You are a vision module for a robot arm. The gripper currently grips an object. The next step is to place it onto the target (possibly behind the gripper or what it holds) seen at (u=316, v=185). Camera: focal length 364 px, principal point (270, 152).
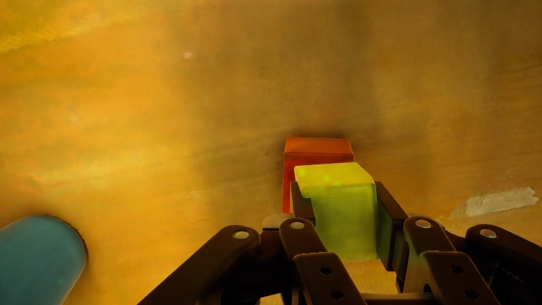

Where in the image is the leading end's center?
(328, 195)
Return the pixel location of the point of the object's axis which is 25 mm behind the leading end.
(333, 221)
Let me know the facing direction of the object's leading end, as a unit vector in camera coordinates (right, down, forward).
[0.08, -0.31, 0.95]
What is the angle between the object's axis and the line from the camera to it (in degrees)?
25.3°
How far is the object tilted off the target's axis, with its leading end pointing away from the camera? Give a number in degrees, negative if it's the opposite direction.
+1.0
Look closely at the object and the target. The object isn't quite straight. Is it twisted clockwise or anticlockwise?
anticlockwise
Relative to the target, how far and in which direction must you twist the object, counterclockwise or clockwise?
Twist it 8.9° clockwise.
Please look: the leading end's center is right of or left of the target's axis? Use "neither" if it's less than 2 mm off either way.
right
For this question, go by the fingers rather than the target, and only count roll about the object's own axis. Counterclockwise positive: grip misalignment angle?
+9.0°
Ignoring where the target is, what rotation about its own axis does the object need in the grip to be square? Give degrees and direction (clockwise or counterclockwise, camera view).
9.0° clockwise
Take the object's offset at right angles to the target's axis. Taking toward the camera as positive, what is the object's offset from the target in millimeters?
4.6 mm
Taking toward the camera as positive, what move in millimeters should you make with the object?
-4.6 mm
